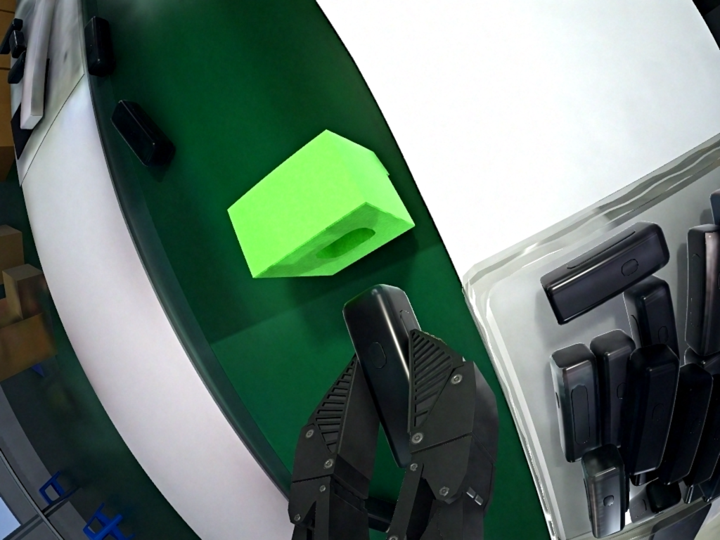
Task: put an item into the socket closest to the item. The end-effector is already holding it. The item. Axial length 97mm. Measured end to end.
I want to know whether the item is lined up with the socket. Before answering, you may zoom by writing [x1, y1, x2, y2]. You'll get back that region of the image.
[250, 170, 480, 400]
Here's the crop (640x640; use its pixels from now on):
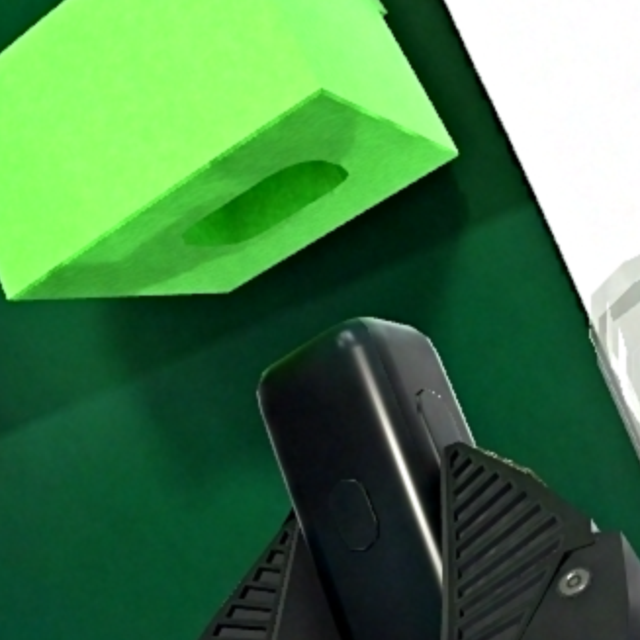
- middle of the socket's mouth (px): [267, 206]
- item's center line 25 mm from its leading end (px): [379, 459]
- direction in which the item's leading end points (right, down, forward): [-0.32, -0.85, 0.42]
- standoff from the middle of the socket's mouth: 34 mm
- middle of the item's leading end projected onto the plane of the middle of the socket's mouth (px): [267, 206]
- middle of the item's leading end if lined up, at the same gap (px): [337, 349]

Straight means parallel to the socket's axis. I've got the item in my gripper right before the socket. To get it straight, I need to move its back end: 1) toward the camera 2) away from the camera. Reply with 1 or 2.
2

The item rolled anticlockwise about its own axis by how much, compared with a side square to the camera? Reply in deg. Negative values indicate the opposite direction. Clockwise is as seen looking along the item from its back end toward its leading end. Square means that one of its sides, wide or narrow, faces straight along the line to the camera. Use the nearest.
+29.9

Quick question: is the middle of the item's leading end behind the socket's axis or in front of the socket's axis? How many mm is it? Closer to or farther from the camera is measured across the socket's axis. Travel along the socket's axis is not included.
0 mm

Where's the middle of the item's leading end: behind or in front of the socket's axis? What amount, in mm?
0 mm

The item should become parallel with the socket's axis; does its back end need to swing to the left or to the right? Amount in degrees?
5.1° right

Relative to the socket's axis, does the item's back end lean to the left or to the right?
left

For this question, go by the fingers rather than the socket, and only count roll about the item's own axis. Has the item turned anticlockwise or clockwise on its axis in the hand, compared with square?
anticlockwise
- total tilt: 15.0°
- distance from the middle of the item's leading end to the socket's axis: 0 mm
